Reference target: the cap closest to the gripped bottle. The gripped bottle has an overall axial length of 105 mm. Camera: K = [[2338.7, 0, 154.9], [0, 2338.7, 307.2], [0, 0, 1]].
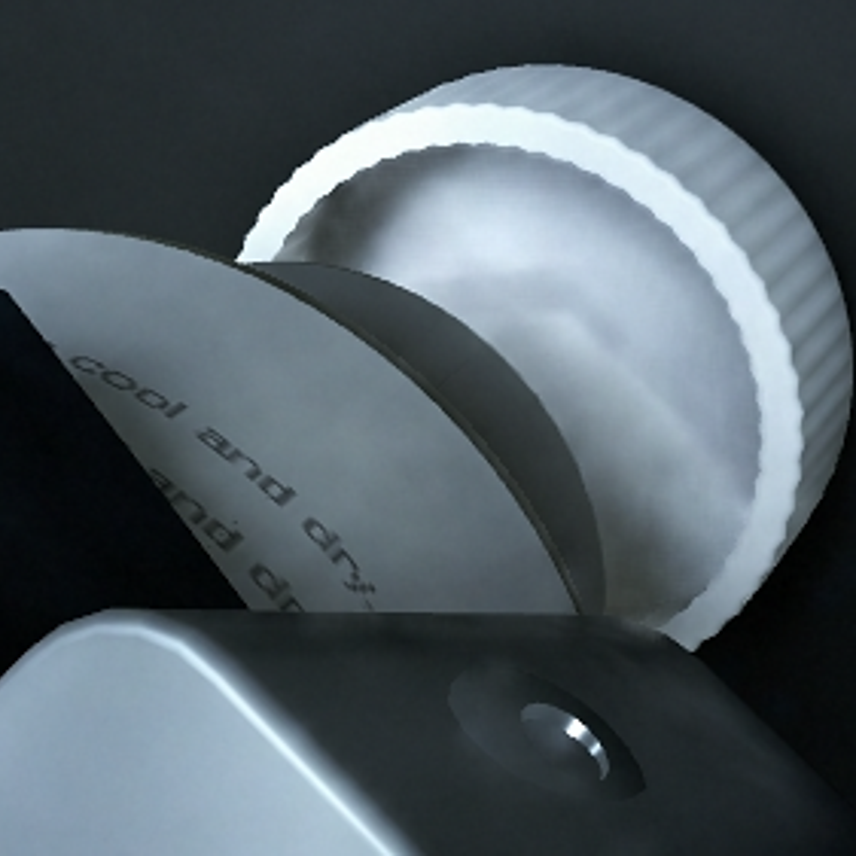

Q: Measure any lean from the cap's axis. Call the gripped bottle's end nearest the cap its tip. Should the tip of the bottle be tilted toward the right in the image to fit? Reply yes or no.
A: yes
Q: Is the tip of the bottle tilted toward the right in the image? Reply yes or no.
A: no
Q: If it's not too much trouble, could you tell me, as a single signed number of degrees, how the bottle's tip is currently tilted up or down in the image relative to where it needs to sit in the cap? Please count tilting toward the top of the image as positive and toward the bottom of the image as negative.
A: -3°
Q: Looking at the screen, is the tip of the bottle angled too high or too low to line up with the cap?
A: Too low
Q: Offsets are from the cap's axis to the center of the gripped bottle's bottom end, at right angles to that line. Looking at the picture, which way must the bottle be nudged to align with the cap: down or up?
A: Up
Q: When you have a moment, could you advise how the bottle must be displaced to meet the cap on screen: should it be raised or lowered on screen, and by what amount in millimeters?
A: Raised, 2.6 mm
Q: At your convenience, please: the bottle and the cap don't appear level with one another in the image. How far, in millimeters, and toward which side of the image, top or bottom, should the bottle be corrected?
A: Toward the top, 2.6 mm
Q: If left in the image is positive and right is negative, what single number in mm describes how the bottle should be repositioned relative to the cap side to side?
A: -2.9 mm
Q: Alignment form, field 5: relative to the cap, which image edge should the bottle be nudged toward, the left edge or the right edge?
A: Right edge
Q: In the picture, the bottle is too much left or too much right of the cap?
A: Too much left
